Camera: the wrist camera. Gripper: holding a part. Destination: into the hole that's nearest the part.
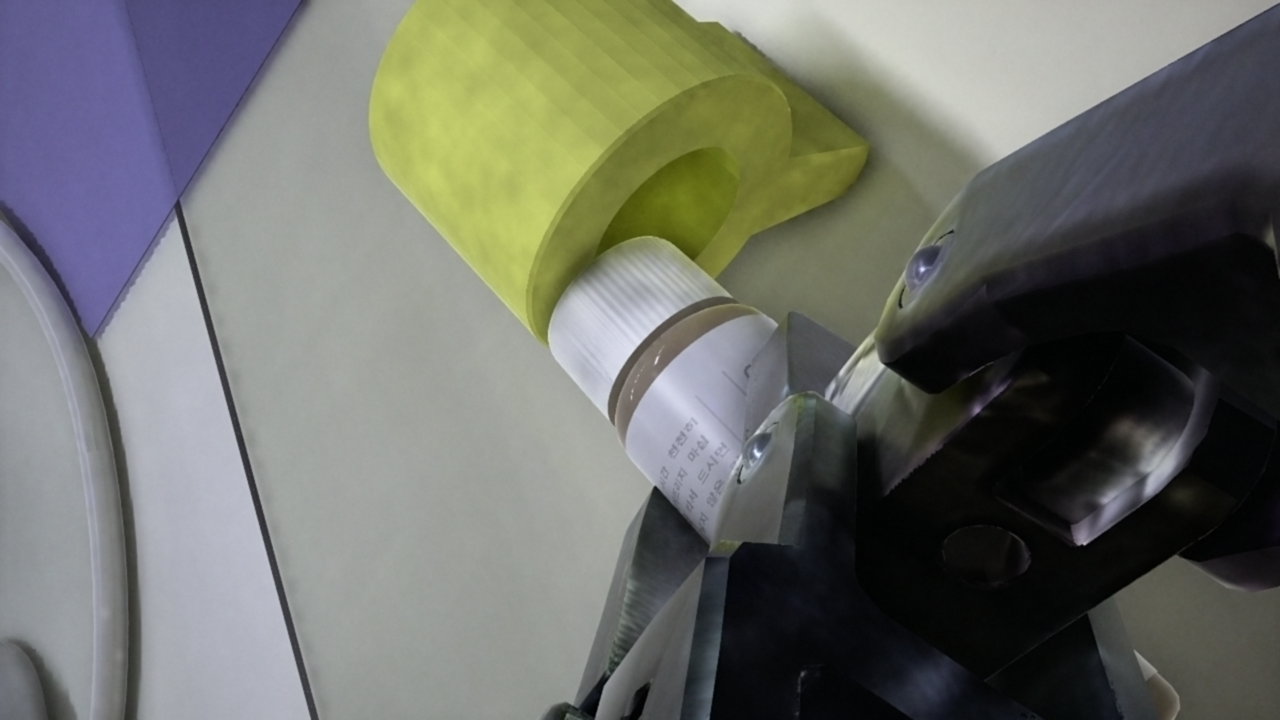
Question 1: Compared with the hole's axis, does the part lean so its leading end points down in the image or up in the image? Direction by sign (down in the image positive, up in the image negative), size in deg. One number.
0
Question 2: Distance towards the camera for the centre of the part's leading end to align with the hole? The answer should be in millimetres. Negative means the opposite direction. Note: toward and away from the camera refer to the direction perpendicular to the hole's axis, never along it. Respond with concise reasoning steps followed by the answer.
Leading end at (612, 300), hole at (668, 226)
Gap along the axis ≈ 1.7 mm
Pushed straight in, it lands at (604, 291)
Its miss has a component of 0.6 px towards the camera
Scale that way ≈ 3.67 px/mm
Offset = 0.6 / 3.67 = 0.2 mm
So: -0.2
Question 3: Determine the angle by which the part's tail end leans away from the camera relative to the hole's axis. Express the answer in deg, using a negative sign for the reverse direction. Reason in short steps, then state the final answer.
If it were straight, the part would be seen about 63° from end-on
It's seen about 58° from end-on
Its tail end leans 63 - 58 = 5° towards the camera, so its leading end points away from the camera
So: -5
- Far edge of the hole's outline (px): (695, 258)
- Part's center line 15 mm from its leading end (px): (686, 374)
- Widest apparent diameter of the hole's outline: 192 px
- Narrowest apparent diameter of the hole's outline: 90 px
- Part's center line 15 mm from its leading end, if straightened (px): (689, 378)
